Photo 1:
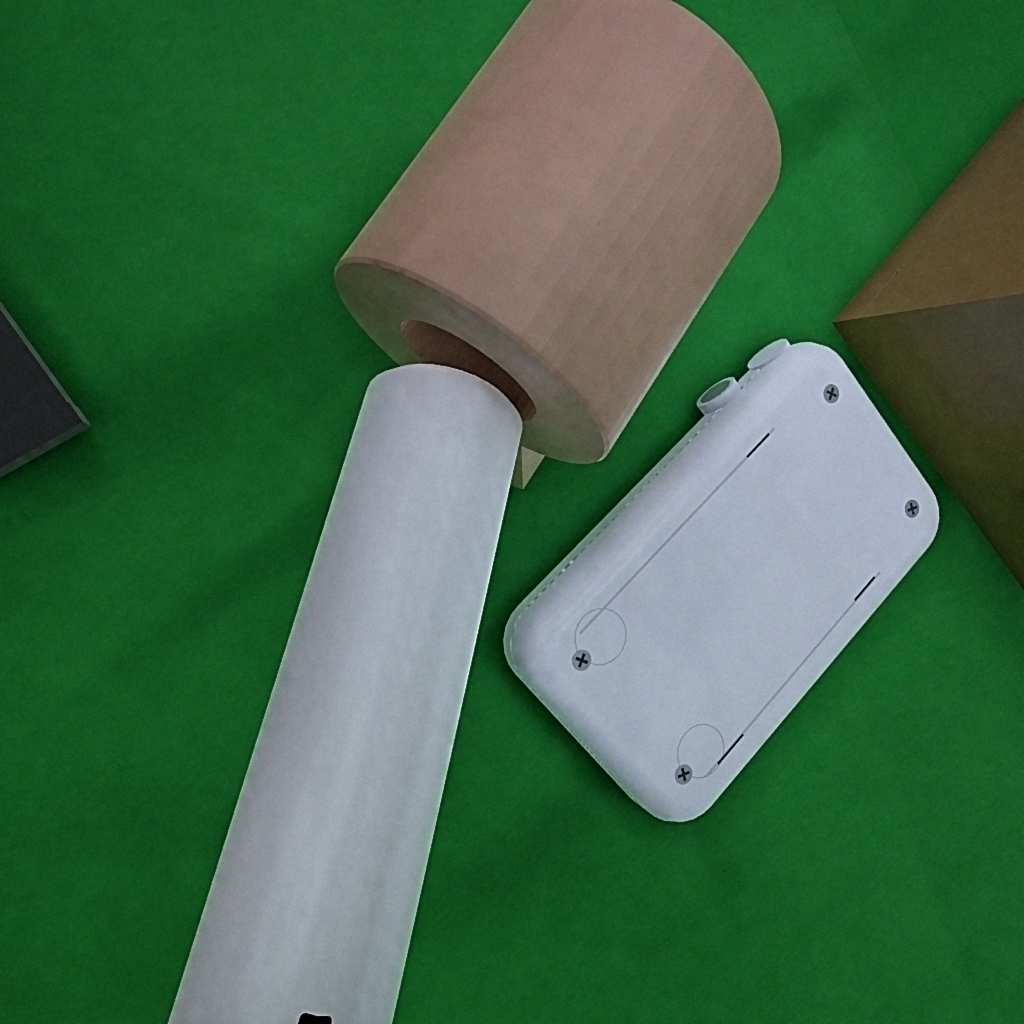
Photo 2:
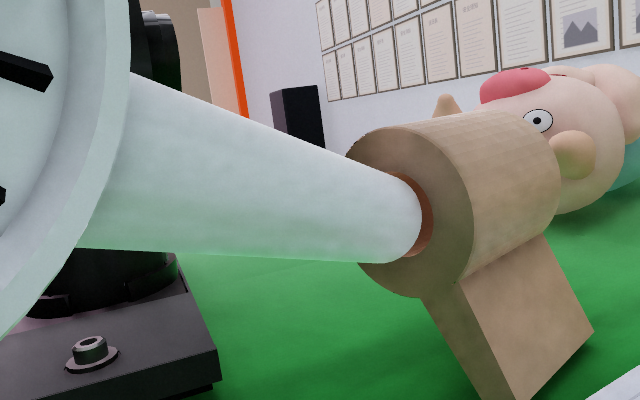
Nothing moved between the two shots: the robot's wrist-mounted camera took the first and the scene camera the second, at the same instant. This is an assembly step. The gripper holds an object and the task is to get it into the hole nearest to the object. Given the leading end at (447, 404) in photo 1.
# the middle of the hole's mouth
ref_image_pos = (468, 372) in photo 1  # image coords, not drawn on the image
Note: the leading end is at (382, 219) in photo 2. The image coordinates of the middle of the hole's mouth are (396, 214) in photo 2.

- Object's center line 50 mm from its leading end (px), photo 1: (359, 729)
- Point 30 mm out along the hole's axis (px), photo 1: (359, 532)
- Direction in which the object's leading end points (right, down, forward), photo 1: [0.20, -0.90, 0.40]
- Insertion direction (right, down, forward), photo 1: [0.54, -0.83, 0.17]
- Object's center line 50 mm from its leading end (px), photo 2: (270, 195)
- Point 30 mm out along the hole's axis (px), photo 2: (320, 242)
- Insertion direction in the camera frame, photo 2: [0.72, -0.21, 0.66]
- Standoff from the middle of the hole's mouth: 6.2 mm
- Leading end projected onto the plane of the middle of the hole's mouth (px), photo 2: (396, 214)
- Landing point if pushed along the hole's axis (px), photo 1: (468, 372)

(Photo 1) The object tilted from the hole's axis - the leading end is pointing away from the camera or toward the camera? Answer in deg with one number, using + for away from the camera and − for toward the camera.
18

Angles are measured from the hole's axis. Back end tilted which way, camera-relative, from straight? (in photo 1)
Toward the camera.

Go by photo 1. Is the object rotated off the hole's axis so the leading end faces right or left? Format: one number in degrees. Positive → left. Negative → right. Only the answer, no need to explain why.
17

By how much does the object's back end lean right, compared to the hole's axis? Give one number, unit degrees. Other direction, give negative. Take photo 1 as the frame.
17
